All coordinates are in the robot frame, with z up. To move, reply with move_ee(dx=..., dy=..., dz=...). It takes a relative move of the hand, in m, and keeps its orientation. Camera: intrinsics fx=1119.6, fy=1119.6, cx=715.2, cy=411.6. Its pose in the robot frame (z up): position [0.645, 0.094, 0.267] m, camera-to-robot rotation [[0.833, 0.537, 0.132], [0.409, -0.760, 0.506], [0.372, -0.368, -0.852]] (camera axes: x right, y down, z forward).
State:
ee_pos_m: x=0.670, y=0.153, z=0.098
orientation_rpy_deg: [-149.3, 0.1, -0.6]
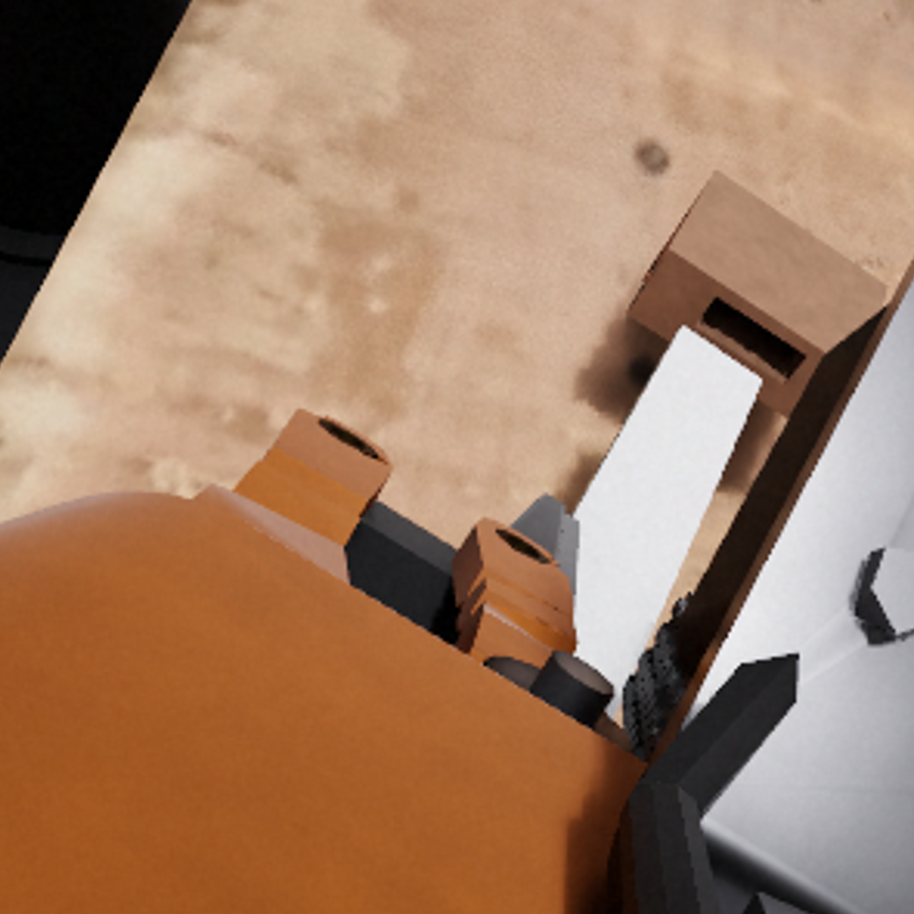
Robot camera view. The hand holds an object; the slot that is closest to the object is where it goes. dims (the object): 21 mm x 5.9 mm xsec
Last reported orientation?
[-149.3, 0.1, -0.6]
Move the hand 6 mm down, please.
move_ee(dx=0.000, dy=0.000, dz=-0.006)
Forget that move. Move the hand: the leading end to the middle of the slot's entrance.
move_ee(dx=0.006, dy=0.014, dz=-0.007)
